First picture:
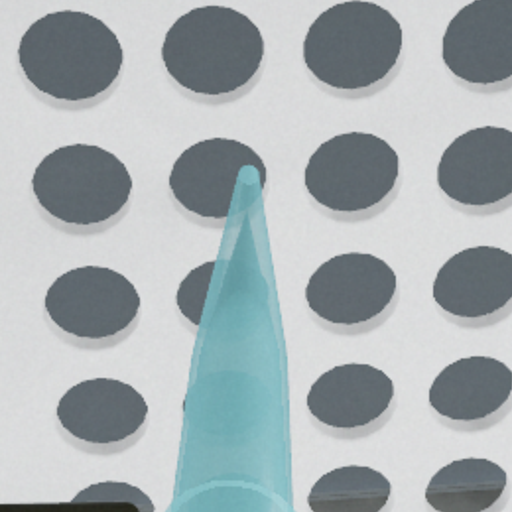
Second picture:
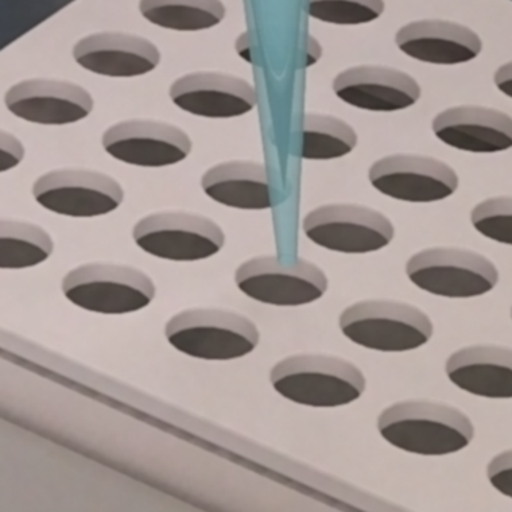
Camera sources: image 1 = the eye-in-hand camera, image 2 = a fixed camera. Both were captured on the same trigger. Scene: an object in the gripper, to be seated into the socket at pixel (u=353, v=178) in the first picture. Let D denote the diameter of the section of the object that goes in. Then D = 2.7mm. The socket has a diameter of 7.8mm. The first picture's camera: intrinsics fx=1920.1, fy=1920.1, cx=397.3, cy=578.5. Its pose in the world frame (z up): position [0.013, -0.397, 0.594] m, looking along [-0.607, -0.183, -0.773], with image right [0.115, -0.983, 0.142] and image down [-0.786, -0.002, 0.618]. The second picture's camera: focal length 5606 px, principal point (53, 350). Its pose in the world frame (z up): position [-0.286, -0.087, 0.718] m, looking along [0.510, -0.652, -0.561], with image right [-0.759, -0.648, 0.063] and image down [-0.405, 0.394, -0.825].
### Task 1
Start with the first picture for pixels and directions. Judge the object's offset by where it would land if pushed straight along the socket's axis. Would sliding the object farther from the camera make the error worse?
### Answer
No
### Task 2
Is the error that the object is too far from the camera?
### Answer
No
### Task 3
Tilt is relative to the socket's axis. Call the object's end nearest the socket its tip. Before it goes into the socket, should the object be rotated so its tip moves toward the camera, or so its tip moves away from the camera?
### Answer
It should be rotated so its tip moves toward the camera.
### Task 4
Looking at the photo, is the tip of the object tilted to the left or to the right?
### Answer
To the right.
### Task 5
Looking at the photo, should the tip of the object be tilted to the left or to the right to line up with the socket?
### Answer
To the left.
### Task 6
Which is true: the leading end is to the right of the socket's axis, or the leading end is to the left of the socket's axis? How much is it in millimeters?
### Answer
Left, 8 mm
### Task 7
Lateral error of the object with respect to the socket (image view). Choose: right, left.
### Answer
Left
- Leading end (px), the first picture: (248, 174)
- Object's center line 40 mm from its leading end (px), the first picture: (236, 424)
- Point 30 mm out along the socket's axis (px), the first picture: (409, 384)
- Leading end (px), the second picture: (287, 261)
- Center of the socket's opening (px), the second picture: (348, 227)
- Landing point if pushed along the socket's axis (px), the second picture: (287, 263)
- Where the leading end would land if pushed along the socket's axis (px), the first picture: (248, 173)
